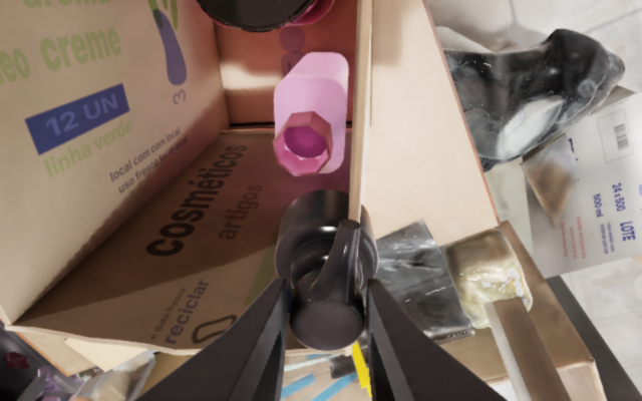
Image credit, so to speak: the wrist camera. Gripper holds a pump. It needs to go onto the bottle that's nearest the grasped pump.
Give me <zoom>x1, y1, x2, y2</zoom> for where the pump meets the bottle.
<zoom>130, 30, 490, 390</zoom>
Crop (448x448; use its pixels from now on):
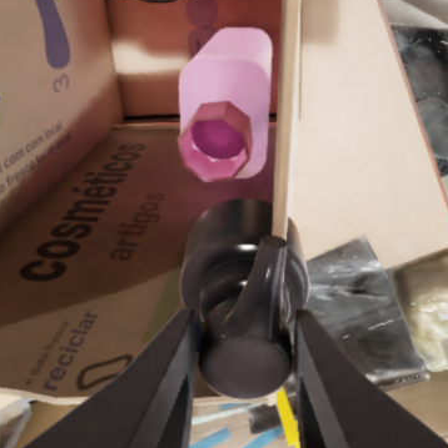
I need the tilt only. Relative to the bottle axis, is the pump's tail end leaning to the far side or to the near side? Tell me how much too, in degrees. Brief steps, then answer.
Leading end at [244, 249]
30 mm back along its center line: [245, 312]
If it were straight, that would be at [235, 314]
The difference has a component of 3.6 px to the near side
At about 3.02 px/mm, that's 3.6 / 3.02 = 1.2 mm
Its tail end leans asin(1.2 / 30) = 2° that way, so its leading end points to the far side
Final answer: Near side, 2 degrees
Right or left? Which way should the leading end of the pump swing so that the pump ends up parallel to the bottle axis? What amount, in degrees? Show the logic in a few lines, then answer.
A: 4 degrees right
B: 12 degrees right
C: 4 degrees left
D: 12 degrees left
Leading end at [244, 249]
30 mm back along its center line: [245, 312]
If it were straight, that would be at [235, 314]
The difference has a component of 9.1 px right
At about 3.92 px/mm, that's 9.1 / 3.92 = 2.3 mm
Its tail end leans asin(2.3 / 30) = 4° that way, so its leading end points left
Final answer: A
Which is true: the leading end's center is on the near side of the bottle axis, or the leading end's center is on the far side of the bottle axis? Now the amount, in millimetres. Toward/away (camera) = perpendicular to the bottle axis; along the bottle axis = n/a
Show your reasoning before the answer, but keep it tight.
Leading end at [244, 249], bottle at [213, 150]
Gap along the axis ≈ 54.1 mm
Pushed straight on, it lands at [254, 175]
Its miss has a component of 15.1 px to the far side
Scale that way ≈ 2.28 px/mm
Offset = 15.1 / 2.28 = 6.6 mm
Final answer: Far side, 6.6 mm
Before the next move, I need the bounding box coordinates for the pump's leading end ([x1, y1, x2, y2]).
[187, 198, 301, 294]
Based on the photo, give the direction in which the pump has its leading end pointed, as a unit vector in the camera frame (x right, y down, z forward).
[0.00, -0.47, 0.88]
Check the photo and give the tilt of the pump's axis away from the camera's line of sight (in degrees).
32 degrees
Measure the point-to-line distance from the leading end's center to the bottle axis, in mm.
19.3 mm
